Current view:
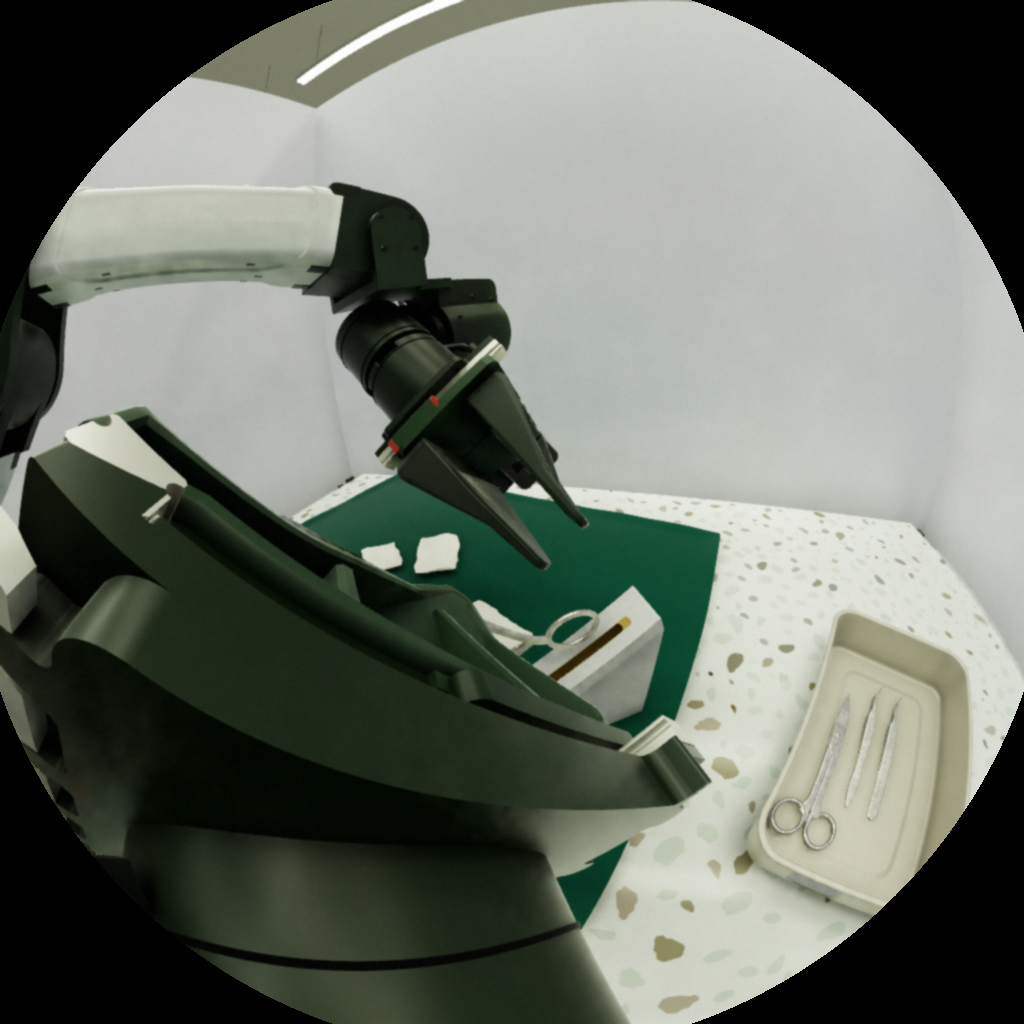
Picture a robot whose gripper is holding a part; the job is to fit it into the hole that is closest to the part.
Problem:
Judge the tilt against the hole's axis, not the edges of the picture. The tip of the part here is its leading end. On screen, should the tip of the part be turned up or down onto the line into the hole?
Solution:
up

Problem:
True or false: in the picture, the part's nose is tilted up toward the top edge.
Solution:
False

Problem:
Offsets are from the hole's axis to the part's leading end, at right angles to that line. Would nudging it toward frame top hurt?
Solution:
Yes

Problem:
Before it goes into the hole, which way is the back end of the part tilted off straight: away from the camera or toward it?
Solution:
The back end is tilted 14° away from the camera.

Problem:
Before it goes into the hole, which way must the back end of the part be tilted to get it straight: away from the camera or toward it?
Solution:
The back end must be tilted 14° toward the camera.

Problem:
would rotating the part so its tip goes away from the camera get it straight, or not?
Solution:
yes

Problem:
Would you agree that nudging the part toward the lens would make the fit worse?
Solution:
No

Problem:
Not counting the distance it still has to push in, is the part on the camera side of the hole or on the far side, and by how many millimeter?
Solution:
On the far side, 5.6 mm.
